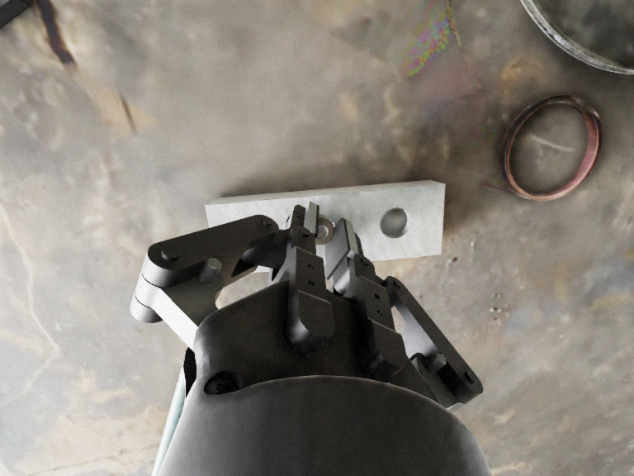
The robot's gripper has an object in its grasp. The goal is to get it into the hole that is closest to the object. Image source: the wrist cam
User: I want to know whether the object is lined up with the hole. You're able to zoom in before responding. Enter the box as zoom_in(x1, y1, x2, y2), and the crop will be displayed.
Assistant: zoom_in(250, 180, 350, 280)
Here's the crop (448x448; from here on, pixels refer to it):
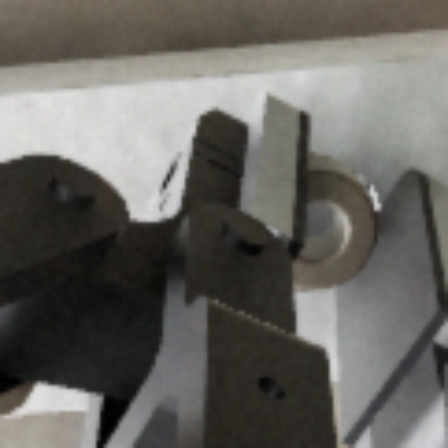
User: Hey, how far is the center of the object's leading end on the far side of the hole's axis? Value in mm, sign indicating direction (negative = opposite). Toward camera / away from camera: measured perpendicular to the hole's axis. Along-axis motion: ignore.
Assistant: -3
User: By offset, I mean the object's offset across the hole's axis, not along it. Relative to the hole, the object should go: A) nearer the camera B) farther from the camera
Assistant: B
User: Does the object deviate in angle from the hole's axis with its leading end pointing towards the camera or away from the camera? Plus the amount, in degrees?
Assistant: towards, 1°
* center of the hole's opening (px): (310, 224)
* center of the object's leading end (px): (307, 210)
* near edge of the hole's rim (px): (288, 158)
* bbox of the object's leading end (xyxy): [246, 151, 366, 268]
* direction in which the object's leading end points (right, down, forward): [-0.12, -0.30, 0.95]
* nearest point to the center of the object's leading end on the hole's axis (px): (311, 230)
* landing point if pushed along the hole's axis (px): (305, 205)
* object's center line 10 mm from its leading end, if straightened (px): (313, 230)
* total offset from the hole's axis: 3 mm
